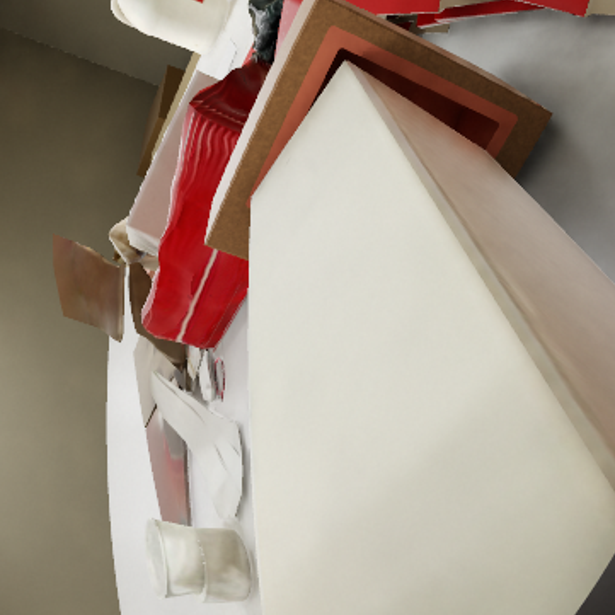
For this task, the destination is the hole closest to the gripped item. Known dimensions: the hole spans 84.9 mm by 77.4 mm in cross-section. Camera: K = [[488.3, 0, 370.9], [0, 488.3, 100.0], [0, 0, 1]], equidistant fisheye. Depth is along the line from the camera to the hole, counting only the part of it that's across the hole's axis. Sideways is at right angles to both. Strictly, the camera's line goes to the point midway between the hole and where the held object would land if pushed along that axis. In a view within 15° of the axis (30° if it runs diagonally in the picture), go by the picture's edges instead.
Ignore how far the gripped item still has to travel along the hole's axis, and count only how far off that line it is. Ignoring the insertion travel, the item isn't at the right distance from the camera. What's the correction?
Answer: Bring it closer to the camera.
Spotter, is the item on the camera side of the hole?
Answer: No
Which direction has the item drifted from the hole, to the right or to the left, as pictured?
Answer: It has drifted to the left.
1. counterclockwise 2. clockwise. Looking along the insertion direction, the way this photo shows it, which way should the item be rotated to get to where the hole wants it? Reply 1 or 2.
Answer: 1
